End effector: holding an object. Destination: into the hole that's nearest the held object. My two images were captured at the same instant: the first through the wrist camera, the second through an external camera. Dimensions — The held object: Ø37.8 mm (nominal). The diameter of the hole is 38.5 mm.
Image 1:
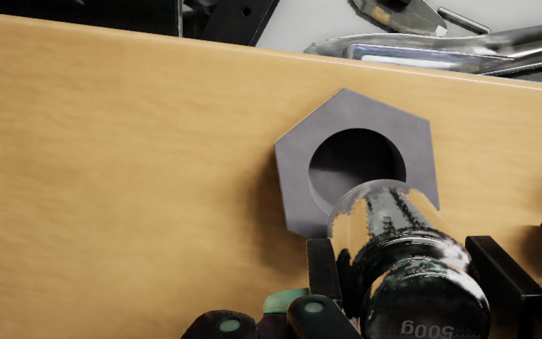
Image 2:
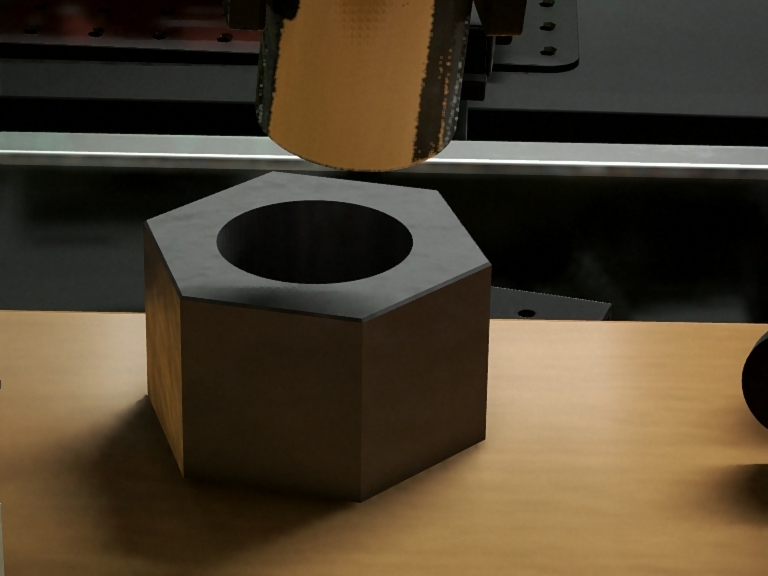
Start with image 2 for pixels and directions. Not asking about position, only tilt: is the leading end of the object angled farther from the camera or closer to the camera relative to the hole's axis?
farther
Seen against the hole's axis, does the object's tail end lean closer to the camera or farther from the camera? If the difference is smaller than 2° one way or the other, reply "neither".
closer
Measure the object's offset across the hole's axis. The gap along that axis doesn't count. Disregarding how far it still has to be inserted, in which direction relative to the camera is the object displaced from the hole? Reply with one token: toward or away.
toward
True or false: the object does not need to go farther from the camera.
False
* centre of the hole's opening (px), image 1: [356, 176]
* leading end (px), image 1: [381, 230]
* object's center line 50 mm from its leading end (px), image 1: [417, 307]
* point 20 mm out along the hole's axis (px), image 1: [361, 185]
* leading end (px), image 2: [355, 120]
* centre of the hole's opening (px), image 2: [314, 240]
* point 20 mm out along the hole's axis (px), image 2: [315, 146]
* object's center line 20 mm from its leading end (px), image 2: [365, 26]
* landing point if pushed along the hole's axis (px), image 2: [353, 269]
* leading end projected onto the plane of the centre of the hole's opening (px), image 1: [371, 211]
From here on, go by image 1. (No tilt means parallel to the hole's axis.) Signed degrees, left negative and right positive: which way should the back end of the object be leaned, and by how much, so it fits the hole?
-4°
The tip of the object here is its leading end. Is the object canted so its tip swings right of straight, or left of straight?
Left
